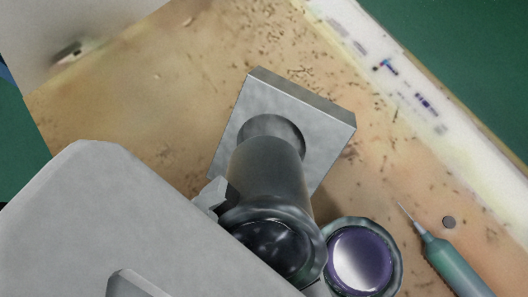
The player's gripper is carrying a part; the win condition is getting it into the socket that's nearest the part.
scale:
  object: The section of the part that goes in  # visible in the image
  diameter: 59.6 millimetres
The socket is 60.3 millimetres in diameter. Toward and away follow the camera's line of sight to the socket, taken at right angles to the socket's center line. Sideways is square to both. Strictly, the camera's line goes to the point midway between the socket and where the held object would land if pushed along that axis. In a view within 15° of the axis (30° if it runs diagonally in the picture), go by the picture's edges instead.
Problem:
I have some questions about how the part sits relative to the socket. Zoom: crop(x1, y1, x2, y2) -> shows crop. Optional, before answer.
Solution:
crop(140, 70, 350, 280)
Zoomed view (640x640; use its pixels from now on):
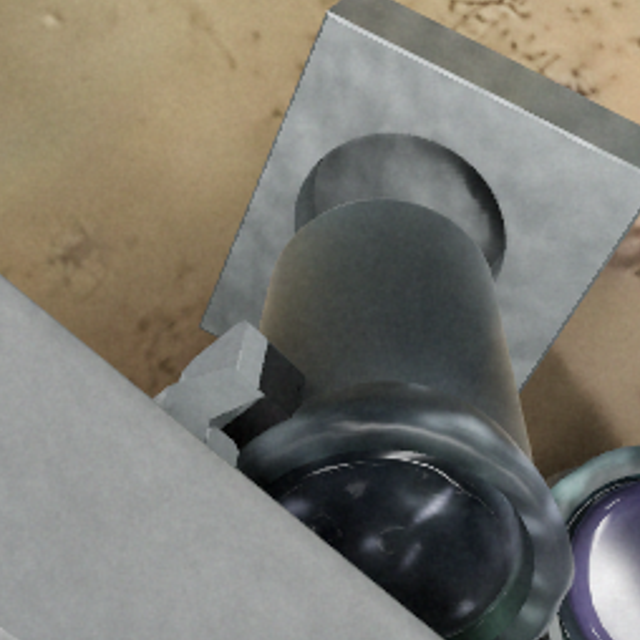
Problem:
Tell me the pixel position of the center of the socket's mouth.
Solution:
(397, 235)
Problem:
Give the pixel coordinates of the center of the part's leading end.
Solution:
(381, 295)
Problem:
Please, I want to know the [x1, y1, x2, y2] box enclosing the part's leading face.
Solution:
[273, 195, 490, 384]
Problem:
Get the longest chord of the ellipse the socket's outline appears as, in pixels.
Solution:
216
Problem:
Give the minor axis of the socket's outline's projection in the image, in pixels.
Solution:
191
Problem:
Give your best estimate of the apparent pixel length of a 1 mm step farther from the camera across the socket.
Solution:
3.2
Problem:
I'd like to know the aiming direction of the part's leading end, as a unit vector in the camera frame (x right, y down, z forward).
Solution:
[0.01, -0.45, 0.90]
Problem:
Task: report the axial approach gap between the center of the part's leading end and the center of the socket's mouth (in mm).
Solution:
17.0
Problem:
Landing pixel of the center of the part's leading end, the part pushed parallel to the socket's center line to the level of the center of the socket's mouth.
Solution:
(394, 266)
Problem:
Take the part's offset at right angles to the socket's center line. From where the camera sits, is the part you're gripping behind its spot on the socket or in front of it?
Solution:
Behind
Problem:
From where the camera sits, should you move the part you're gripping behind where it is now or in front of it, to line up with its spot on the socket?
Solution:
In front
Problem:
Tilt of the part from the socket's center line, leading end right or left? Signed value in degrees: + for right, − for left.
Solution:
-12
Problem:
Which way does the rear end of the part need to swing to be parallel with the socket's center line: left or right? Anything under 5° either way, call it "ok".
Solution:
left
